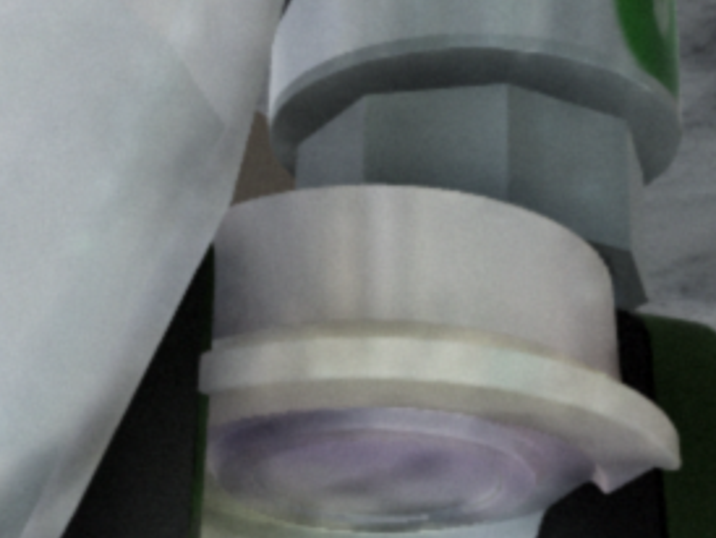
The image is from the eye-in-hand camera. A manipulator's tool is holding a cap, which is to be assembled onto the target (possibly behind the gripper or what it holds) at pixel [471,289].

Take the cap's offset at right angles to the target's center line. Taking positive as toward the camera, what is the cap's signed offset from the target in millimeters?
+7 mm

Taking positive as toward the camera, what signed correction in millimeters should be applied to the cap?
-7 mm

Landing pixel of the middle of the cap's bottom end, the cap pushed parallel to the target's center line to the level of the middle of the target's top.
(378, 246)

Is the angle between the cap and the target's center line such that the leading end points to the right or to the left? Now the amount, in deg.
1° left

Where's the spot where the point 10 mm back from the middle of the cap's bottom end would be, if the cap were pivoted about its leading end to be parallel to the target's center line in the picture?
(372, 446)

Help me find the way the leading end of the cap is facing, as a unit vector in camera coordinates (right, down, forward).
[0.02, -0.87, 0.50]

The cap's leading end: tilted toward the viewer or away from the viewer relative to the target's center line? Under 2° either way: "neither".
Away

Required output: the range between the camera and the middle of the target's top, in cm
11.9 cm

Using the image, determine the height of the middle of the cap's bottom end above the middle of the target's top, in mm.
3

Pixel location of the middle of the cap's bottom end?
(377, 289)
